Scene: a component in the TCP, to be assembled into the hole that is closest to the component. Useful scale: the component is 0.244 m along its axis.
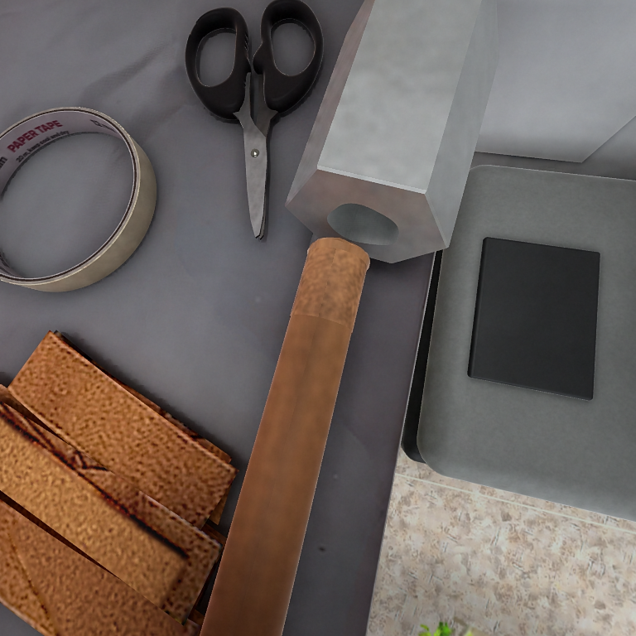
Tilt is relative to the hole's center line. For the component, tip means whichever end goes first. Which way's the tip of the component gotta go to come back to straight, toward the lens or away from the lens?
Toward

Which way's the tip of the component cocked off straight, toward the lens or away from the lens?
Away

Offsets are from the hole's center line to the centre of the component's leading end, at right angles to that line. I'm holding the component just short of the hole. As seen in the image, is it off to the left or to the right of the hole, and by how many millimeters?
To the left, 4.2 mm

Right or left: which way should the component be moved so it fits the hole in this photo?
right

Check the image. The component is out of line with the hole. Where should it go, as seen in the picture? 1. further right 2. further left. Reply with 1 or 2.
1

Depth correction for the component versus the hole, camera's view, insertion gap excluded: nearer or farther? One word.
nearer

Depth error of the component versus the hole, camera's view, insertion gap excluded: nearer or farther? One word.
farther

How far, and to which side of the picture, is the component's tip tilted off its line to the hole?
3° to the left
